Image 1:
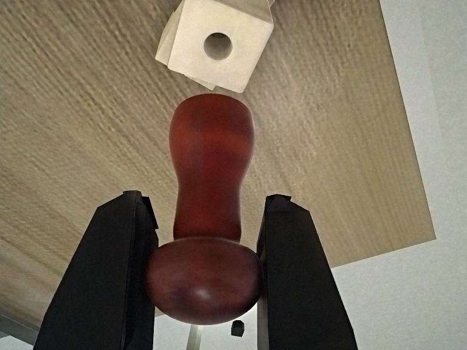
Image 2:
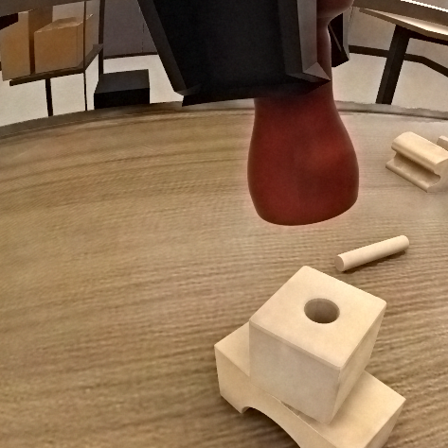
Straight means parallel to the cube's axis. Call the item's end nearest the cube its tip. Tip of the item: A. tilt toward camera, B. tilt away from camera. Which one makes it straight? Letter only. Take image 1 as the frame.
B
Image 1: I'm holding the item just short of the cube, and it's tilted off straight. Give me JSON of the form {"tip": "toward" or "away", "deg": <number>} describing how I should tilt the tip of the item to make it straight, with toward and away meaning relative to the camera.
{"tip": "away", "deg": 16}
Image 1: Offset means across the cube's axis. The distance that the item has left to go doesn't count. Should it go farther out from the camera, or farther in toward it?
Farther in toward the camera, 7.8 mm.
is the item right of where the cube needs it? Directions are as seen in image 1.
no
